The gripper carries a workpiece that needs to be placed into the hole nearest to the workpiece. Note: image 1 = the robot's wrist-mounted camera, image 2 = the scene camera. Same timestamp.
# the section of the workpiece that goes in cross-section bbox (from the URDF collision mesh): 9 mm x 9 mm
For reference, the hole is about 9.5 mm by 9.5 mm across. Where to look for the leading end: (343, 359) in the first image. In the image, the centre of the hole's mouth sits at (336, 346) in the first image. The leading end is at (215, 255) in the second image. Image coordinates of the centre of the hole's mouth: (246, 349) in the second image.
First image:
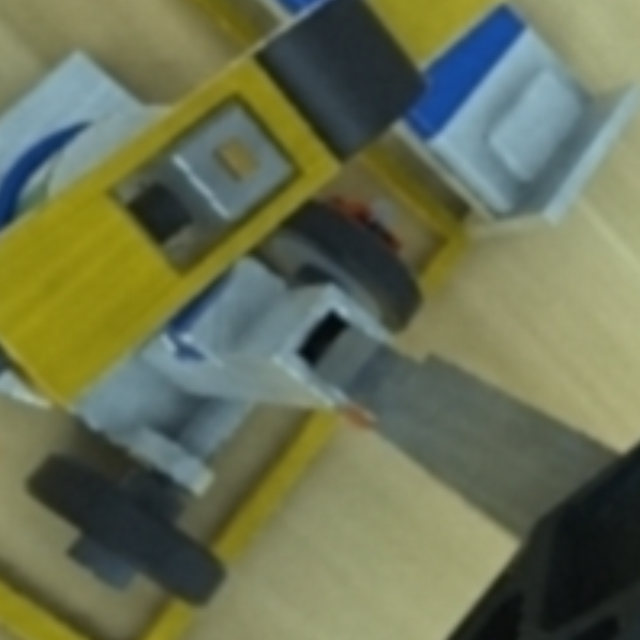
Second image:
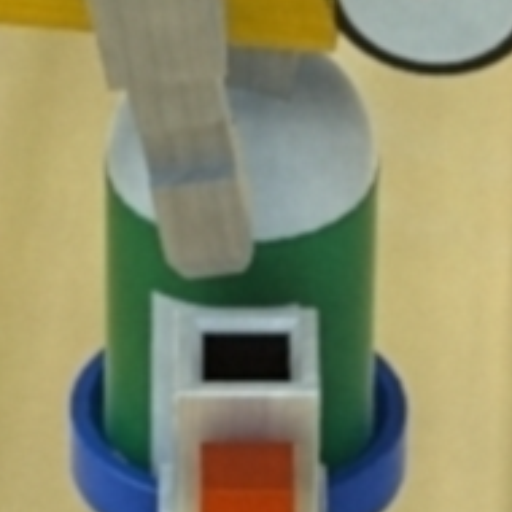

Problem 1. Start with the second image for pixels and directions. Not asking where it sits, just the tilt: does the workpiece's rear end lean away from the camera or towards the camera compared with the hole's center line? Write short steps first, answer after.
If it were straight, the workpiece would be seen about 54° from end-on
It's seen about 46° from end-on
Its rear end leans 54 - 46 = 8° towards the camera, so its leading end points away from the camera
Answer: towards
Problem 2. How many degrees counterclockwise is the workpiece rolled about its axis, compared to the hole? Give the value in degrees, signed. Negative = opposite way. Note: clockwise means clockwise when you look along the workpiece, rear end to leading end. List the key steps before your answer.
Across its leading end, its midline runs from (180, 259) to (249, 250)
Matched to the hole, that would run from (180, 259) to (249, 250)
So it's rolled about 0°
Answer: 0
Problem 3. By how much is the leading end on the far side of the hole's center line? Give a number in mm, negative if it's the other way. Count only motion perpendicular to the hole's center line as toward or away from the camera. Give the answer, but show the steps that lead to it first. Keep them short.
The second image: leading end at (215, 255), hole at (246, 349)
The first image: leading end at (343, 359), hole at (336, 346)
Let g be the gap along the axis, d the offset away from the second image's camera, and s the offset to the right in the second image
s ≈ -3.4 mm
In the second image it looks 9.8 mm out along the axis: 0.8 g + 0.6 d = 9.8
In the first image it looks 1.2 mm out along the axis: 0.36 g - 0.74 d + 0.57 s = 1.2
Solving: g = 11.3 mm, d = 1.3 mm
Answer: 1.3
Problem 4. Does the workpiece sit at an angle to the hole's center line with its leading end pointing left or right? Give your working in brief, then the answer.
Leading end at (215, 255)
30 mm back along its center line: (167, 46)
If it were straight, that would be at (217, 14)
The difference has a component of 49.2 px left
At about 9.94 px/mm, that's 49.2 / 9.94 = 4.9 mm
Its rear end leans asin(4.9 / 30) = 9° that way, so its leading end points right
Answer: right
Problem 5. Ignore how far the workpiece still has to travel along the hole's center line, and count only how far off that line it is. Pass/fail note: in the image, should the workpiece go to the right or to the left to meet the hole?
To the right
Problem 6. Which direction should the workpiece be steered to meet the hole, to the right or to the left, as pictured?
It should be steered to the right.
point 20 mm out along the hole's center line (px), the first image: (385, 346)
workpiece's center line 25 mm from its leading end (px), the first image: (412, 403)
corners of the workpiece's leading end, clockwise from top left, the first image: (343, 326), (374, 354), (343, 392), (311, 365)
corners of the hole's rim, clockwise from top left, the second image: (197, 320), (294, 320), (296, 379), (197, 379)
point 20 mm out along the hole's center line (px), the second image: (248, 194)
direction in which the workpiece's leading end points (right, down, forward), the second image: [0.17, 0.64, 0.75]
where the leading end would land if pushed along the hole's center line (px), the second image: (214, 342)
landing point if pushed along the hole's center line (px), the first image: (317, 359)
